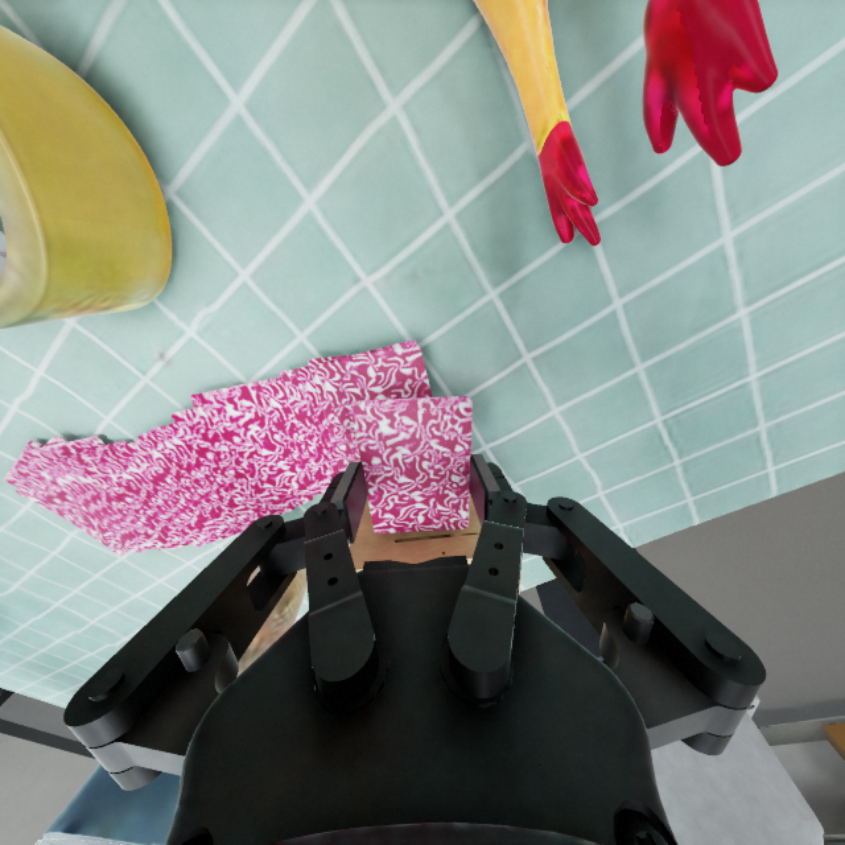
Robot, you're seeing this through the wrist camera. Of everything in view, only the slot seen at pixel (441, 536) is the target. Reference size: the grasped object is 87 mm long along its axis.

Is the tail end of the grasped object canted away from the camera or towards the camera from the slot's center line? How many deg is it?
0°
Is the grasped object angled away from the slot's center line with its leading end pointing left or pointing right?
left
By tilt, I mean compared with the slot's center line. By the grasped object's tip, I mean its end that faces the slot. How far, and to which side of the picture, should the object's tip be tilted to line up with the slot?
4° to the right
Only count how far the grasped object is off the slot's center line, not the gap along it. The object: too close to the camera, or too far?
Too far
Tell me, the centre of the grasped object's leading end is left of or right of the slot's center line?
left
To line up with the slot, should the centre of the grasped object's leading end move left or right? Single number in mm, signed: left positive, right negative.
-11.5
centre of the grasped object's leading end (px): [421, 531]
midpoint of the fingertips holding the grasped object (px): [417, 475]
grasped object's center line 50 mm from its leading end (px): [415, 463]
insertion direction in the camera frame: [0.13, 0.87, 0.48]
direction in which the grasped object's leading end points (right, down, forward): [0.06, 0.88, 0.47]
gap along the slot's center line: 3.0 mm
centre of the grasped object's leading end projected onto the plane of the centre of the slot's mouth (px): [422, 534]
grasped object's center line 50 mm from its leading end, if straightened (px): [409, 464]
